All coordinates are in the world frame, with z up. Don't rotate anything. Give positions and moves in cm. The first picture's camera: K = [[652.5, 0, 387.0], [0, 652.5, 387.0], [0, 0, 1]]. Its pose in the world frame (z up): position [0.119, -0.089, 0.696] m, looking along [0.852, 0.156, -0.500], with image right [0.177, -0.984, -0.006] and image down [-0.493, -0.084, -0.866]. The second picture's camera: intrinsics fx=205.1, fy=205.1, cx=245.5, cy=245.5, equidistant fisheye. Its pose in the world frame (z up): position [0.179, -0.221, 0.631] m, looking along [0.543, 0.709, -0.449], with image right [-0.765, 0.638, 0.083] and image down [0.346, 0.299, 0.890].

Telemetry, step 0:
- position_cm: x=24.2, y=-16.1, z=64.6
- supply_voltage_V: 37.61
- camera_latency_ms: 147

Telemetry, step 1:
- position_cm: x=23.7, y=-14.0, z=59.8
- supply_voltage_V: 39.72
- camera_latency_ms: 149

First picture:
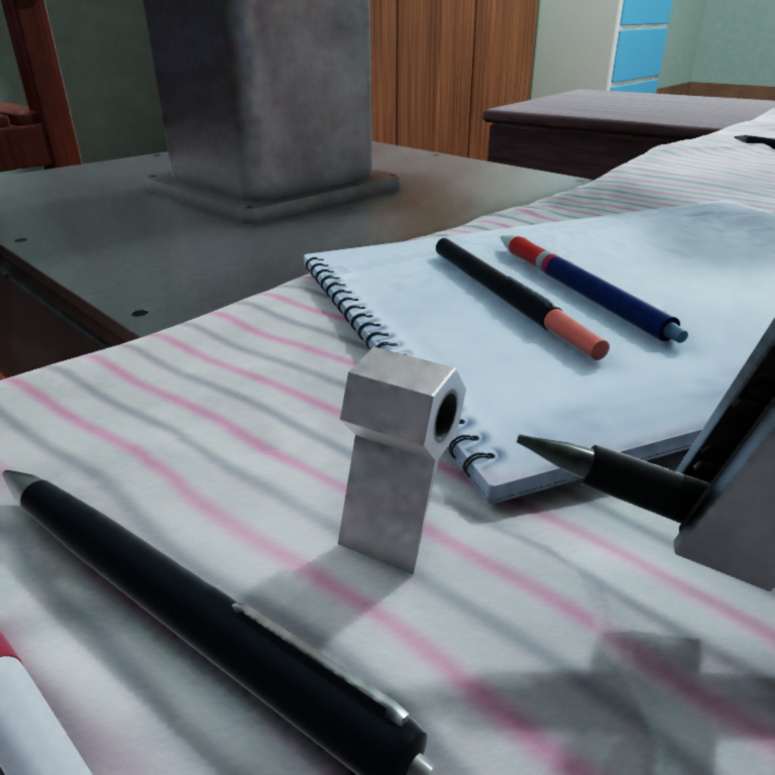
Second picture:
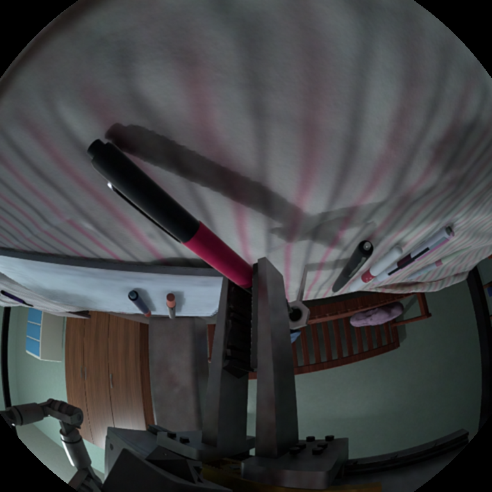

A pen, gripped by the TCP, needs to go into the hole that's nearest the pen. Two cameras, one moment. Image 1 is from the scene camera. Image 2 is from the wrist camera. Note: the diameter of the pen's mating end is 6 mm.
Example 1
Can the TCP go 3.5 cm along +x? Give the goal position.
x=27.2, y=-14.0, z=59.8
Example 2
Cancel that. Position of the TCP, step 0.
x=24.2, y=-16.1, z=64.6
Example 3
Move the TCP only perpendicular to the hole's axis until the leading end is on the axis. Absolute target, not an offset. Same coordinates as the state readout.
x=23.7, y=-14.0, z=59.8
